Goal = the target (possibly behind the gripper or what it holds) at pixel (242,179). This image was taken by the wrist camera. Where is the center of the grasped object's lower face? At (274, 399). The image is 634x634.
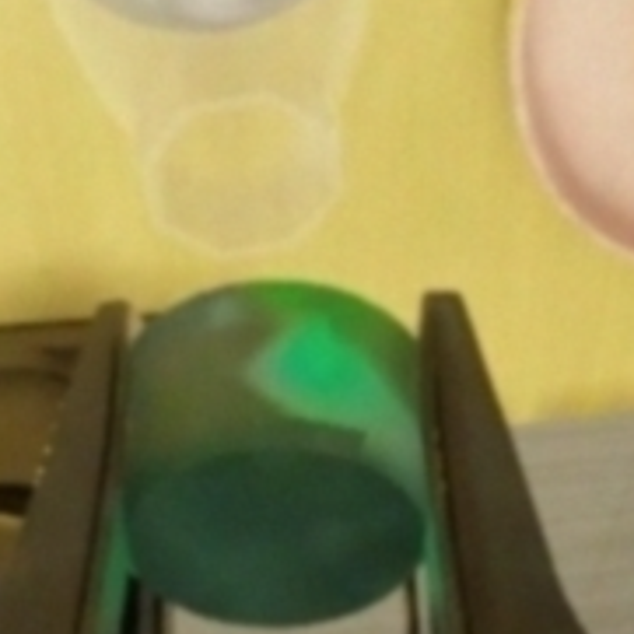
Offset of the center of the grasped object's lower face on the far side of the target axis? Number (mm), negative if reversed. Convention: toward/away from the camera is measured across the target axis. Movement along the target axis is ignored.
4

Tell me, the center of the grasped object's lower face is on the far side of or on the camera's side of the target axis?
far side

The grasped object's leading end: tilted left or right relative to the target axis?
right

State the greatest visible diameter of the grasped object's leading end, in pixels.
318 px

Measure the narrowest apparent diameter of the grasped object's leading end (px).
220 px

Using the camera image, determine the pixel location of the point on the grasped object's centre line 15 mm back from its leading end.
(276, 516)

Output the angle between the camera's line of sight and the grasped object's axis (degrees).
46°

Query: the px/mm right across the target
8.5

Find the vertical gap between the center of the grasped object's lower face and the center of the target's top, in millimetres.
32 mm

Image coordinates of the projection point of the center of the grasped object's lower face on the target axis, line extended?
(269, 375)

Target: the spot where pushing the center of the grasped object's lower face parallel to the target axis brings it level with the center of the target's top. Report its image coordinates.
(246, 203)

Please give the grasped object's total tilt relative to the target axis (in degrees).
5°
